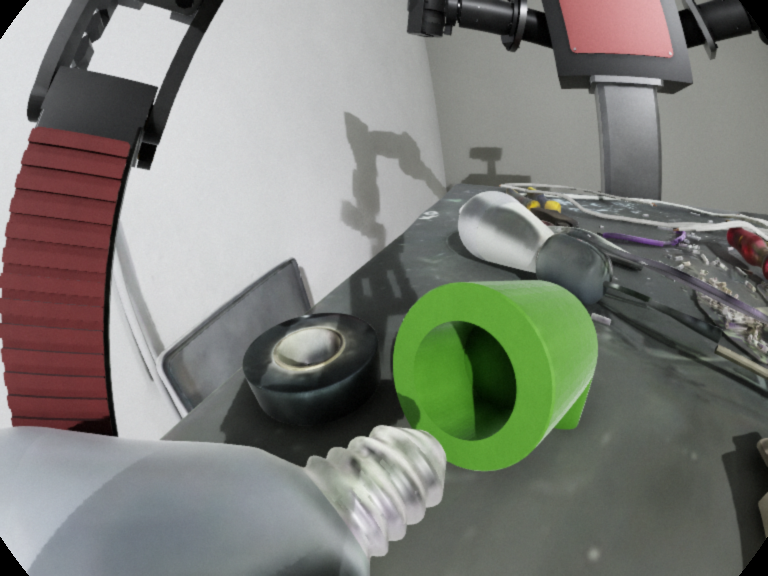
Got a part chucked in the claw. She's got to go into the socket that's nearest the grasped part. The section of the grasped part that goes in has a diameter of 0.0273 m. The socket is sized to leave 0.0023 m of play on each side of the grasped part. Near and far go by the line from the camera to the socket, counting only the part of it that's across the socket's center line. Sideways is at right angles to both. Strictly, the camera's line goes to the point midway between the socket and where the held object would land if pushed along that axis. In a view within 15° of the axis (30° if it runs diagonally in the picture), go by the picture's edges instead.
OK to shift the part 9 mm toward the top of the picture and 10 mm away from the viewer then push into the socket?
Not yet. Swing the part's rear end 9° toward the top of the picture and 9° toward the viewer, pivoting on its leading end. Then make that move, and slide it straight in.
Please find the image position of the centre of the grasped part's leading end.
[432, 445]
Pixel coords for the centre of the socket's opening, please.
[459, 382]
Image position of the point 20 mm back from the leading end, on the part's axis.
[333, 512]
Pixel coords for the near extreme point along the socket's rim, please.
[507, 353]
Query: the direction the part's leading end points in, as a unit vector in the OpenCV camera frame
[0.76, -0.25, 0.60]
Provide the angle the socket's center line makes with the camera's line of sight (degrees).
40
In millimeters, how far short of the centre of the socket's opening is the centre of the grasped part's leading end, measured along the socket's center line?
25 mm
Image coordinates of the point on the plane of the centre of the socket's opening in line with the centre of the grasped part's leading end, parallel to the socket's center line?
[504, 401]
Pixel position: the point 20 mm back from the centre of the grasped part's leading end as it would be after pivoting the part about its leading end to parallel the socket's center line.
[330, 494]
